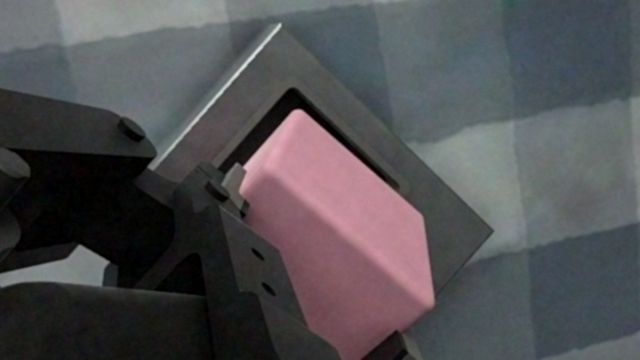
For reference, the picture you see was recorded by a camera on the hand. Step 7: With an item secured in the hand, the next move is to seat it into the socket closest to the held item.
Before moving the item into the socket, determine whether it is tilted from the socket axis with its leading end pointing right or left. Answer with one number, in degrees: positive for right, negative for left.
19.0
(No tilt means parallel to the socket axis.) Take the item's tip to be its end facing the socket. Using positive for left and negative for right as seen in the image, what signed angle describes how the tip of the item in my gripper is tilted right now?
-19.0°
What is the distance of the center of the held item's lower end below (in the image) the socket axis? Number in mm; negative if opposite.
3
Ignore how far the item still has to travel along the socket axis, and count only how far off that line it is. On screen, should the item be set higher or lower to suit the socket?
higher
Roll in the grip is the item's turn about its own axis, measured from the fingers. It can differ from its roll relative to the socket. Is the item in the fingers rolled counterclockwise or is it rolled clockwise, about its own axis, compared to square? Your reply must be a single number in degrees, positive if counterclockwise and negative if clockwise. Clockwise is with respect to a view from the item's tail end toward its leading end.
1.1
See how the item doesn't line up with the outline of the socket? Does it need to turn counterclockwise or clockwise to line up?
clockwise
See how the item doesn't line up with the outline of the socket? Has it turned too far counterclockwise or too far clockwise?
counterclockwise
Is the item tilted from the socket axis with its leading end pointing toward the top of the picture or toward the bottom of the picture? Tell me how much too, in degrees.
8.1° up
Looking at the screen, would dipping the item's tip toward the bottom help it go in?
Yes
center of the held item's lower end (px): [307, 219]
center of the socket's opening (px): [296, 197]
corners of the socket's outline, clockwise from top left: [292, 83], [403, 187], [301, 302], [182, 207]
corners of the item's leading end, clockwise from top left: [298, 105], [425, 216], [316, 319], [194, 221]
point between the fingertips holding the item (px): [292, 267]
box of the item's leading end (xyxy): [194, 105, 425, 319]
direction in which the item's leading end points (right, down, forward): [0.10, -0.35, 0.93]
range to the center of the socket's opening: 20.2 cm
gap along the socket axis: 17 mm
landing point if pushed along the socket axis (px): [296, 205]
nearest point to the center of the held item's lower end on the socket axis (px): [308, 210]
